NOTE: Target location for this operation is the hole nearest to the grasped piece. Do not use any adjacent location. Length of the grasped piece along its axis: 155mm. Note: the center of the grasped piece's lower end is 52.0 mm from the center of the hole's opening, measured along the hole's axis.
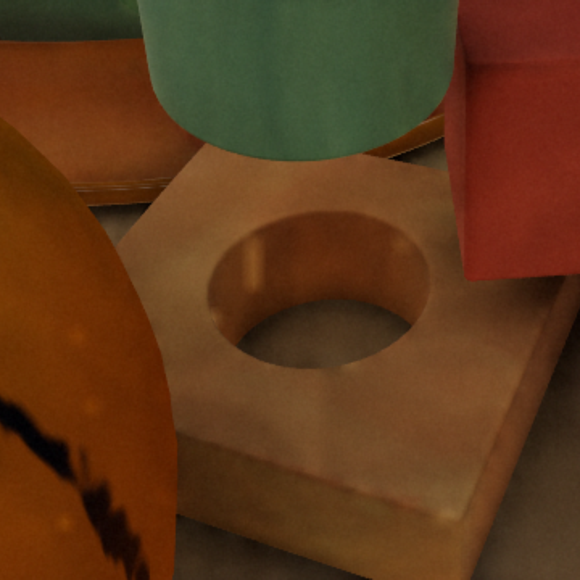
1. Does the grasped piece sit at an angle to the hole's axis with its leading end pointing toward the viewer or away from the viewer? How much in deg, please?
7° away

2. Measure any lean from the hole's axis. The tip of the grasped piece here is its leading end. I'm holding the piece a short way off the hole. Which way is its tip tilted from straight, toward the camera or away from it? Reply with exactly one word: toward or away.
away

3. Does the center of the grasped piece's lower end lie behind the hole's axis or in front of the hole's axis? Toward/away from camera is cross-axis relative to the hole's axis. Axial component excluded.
in front

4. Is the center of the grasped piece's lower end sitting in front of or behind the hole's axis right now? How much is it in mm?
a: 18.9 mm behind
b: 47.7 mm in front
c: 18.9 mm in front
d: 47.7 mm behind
c
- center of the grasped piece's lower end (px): (302, 66)
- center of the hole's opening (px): (320, 284)
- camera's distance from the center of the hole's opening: 18.6 cm
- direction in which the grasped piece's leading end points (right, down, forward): [0.01, 0.67, 0.74]
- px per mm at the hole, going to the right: 6.0
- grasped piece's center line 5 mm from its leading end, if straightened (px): (299, 29)
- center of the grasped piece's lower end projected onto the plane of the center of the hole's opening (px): (331, 363)
